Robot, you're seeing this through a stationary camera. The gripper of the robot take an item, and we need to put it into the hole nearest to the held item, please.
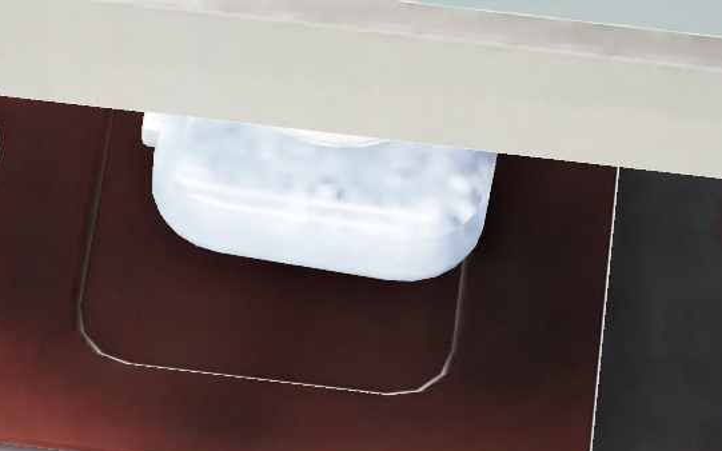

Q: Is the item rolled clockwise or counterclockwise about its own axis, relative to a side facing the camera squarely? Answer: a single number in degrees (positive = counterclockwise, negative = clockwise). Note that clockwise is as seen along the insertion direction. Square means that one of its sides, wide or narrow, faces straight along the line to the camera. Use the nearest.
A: -6

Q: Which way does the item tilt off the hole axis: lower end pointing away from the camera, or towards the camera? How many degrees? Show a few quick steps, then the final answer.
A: If it were straight, the item would be seen about 31° from end-on
It's seen about 45° from end-on
Its top leans 45 - 31 = 14° away from the camera, so its lower end points towards the camera
Answer: towards, 14°

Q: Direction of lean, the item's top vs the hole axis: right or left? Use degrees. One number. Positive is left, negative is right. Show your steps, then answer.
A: Lower end at (334, 139)
10 mm back along its center line: (339, 78)
If it were straight, that would be at (336, 94)
The difference has a component of 2.6 px right
At about 8.55 px/mm, that's 2.6 / 8.55 = 0.3 mm
Its top leans asin(0.3 / 10) = 2° that way, so its lower end points left
Answer: -2

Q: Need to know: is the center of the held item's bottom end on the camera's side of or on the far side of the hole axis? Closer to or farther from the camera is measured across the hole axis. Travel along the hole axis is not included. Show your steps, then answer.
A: Lower end at (334, 139), hole at (284, 191)
Gap along the axis ≈ 8.6 mm
Pushed straight in, it lands at (332, 176)
Its miss has a component of 16.9 px away from the camera
Scale that way ≈ 7.1 px/mm
Offset = 16.9 / 7.1 = 2.4 mm
Answer: far side

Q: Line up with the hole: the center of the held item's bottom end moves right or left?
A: left

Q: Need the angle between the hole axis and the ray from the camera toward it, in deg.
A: 31°

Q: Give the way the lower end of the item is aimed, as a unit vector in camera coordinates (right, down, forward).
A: [-0.05, 0.64, 0.76]
